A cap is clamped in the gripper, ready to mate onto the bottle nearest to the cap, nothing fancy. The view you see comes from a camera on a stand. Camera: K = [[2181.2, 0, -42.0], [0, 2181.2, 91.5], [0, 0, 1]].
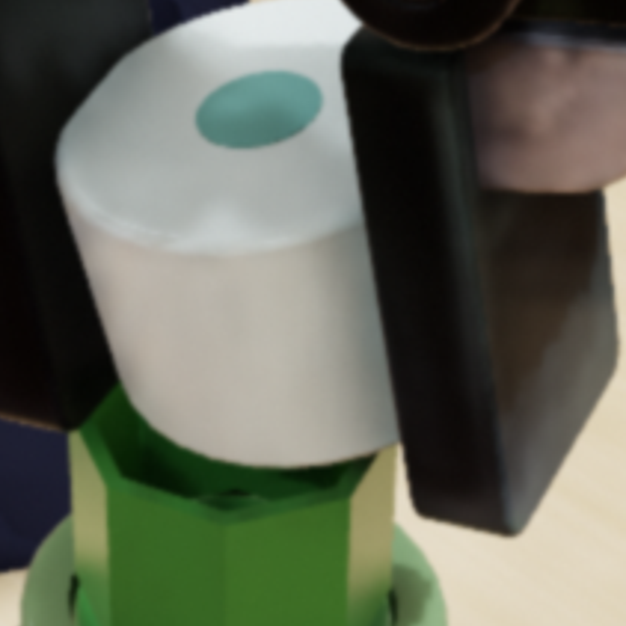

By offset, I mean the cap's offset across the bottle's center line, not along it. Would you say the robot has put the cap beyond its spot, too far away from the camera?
Yes

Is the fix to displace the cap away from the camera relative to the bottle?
No

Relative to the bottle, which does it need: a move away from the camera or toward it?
toward

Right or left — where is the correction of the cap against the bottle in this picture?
Left

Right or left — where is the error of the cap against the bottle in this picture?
Right

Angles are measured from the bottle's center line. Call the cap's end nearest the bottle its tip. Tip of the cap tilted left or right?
Right

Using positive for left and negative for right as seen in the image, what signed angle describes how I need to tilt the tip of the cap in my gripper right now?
12°

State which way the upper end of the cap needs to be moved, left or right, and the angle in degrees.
Right, 12 degrees

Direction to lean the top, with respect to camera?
Away from the camera.
